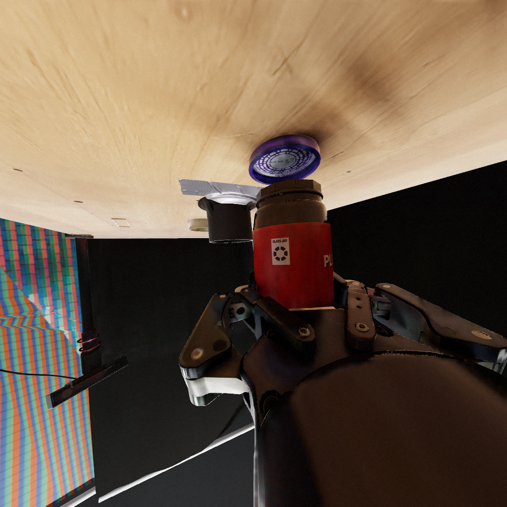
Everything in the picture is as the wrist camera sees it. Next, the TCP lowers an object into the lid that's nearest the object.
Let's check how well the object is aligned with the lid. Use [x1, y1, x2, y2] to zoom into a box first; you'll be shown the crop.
[190, 70, 470, 350]
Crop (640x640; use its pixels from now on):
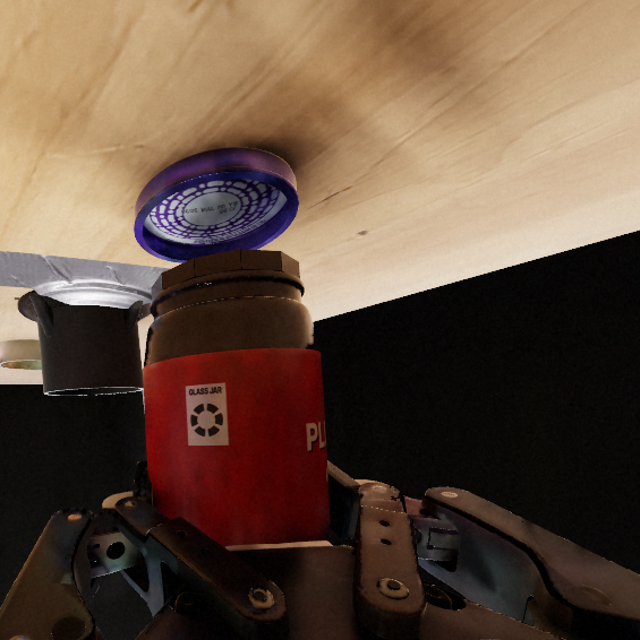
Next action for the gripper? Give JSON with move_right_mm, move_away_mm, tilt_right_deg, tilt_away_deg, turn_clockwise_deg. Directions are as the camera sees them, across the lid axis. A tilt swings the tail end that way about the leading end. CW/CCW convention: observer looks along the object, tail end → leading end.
{"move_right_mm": -2.7, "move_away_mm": -0.2, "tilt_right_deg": 0, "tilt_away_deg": 0, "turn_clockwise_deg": 0}
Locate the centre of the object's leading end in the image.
[221, 281]
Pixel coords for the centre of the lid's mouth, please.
[212, 227]
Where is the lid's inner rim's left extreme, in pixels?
[143, 239]
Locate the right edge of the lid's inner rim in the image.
[288, 213]
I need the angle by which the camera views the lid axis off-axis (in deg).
63
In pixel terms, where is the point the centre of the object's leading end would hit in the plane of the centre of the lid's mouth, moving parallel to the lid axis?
[218, 226]
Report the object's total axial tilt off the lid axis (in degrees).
0
